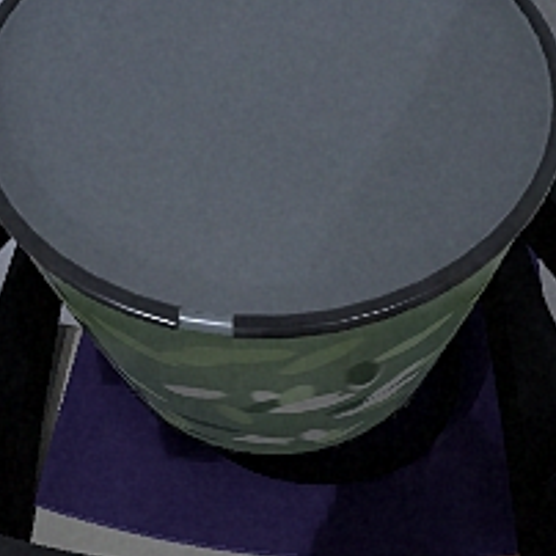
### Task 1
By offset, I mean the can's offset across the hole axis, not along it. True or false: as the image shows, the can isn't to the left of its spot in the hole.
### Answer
False
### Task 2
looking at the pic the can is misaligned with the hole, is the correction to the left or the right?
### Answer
to the right
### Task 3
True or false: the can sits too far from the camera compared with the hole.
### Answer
True
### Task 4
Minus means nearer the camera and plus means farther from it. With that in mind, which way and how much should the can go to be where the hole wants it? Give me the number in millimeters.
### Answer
-4.3 mm
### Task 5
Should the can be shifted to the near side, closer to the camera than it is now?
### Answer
Yes
